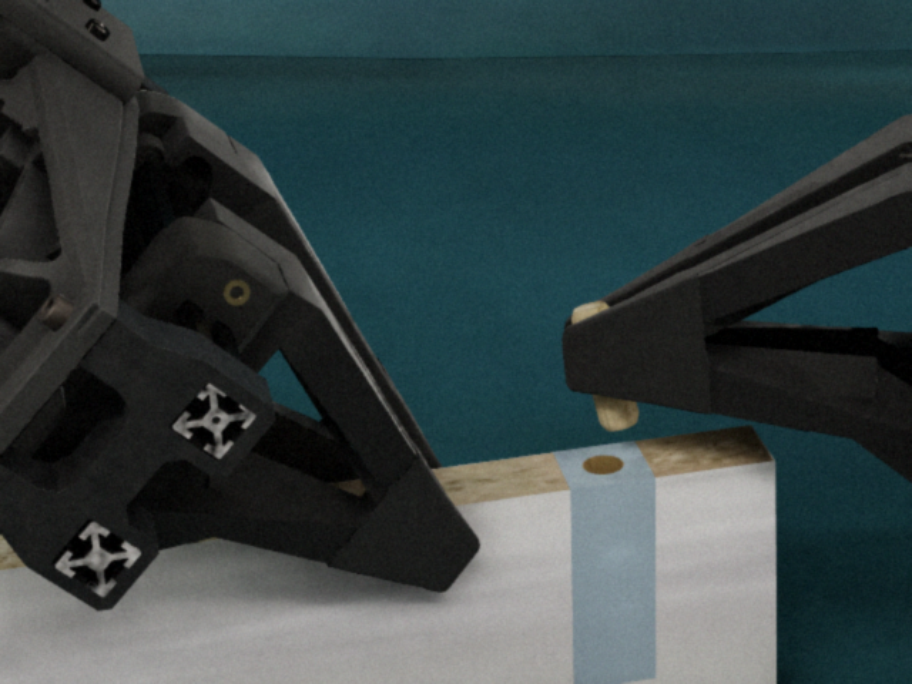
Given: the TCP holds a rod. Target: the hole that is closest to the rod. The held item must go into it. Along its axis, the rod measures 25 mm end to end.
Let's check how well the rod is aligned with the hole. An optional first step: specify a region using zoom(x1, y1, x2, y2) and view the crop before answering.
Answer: zoom(500, 260, 760, 520)
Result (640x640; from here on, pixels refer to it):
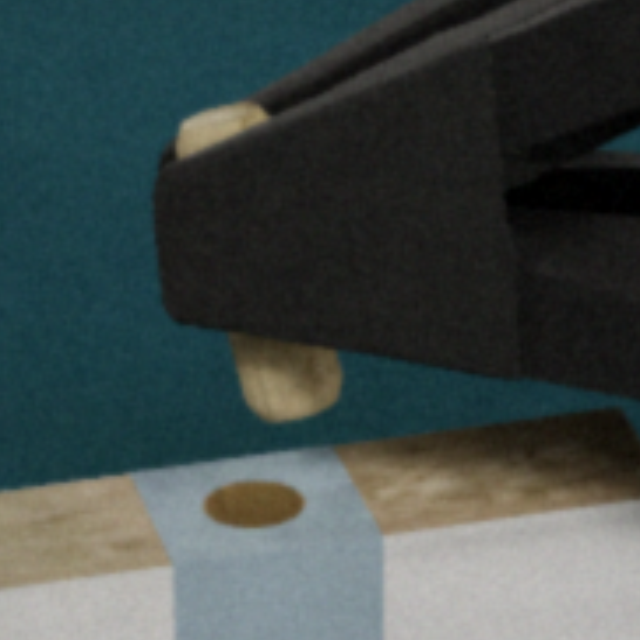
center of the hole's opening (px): (253, 504)
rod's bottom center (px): (299, 406)
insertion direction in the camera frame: [0.07, 0.90, 0.43]
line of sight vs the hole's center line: 62°
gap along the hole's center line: 4.7 mm
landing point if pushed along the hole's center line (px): (301, 458)
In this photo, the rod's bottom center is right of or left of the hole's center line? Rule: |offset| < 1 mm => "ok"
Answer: right
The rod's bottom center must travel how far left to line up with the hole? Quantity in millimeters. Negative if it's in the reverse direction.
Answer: 4.0
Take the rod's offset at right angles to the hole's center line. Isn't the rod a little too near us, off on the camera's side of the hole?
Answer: No
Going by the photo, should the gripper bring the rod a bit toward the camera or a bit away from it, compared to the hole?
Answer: A bit toward the camera, 7.5 mm.
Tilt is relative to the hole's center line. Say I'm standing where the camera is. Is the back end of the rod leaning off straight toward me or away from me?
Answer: Away
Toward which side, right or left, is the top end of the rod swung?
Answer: left
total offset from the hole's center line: 8.5 mm
